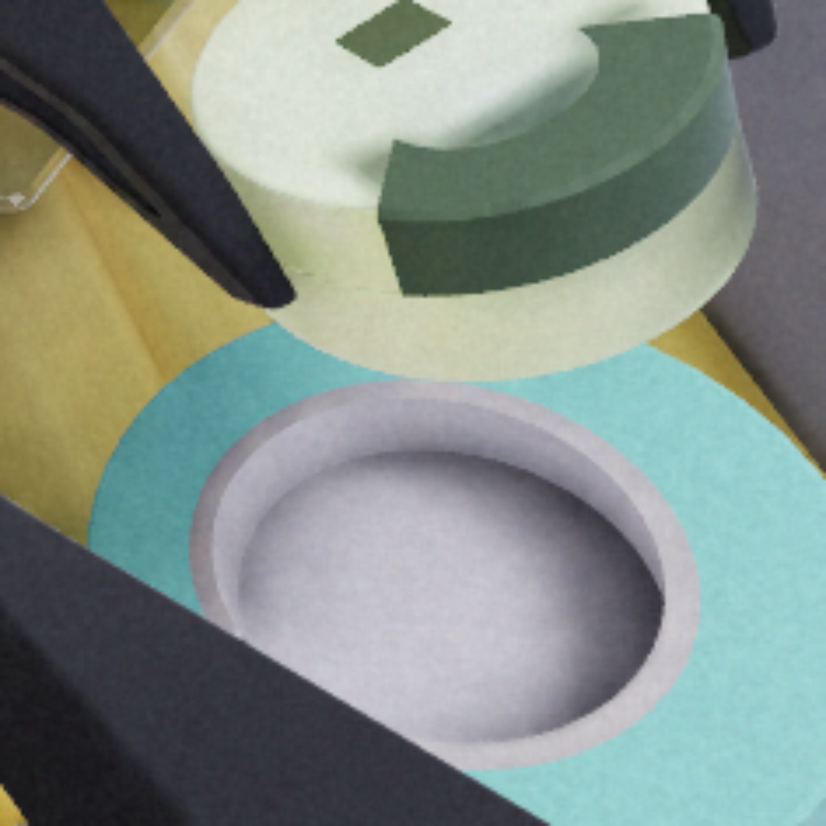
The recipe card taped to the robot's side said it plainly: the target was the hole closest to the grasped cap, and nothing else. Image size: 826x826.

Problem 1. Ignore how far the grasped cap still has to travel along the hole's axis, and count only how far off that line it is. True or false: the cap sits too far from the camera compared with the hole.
True

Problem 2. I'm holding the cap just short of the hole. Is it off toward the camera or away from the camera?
It's off away from the camera.

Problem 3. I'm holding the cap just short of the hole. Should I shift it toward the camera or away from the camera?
I should shift it toward the camera.

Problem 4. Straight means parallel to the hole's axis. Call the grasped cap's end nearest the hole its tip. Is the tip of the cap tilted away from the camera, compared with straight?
No

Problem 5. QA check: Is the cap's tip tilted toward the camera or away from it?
The tip is tilted 3° toward the camera.

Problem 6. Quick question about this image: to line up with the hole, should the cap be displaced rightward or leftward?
It should be displaced leftward.

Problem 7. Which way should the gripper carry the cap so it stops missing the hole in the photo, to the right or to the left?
It should carry it to the left.
